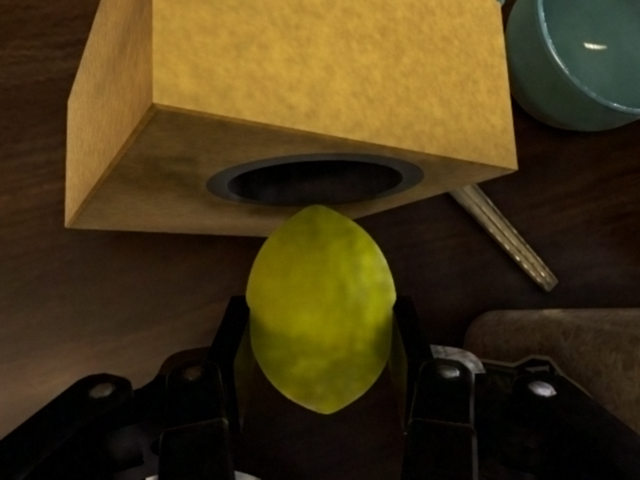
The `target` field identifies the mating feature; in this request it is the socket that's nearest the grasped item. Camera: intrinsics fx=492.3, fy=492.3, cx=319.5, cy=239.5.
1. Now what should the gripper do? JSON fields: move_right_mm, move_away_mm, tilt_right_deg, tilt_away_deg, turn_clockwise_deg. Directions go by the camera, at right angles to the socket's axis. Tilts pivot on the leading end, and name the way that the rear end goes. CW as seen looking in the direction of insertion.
{"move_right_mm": 0.1, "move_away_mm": -15.0, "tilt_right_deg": 0, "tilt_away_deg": -8, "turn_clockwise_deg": 0}
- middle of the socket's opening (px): x=315, y=185
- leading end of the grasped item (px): x=315, y=204
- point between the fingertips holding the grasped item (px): x=321, y=321
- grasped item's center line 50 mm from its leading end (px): x=323, y=365
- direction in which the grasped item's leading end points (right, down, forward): [-0.05, -1.00, 0.00]
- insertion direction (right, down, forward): [-0.05, -0.99, 0.14]
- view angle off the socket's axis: 76 degrees
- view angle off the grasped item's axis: 86 degrees
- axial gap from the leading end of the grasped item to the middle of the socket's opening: 0.23 cm
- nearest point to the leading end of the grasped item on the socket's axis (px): x=315, y=193
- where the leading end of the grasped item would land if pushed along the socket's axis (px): x=315, y=197
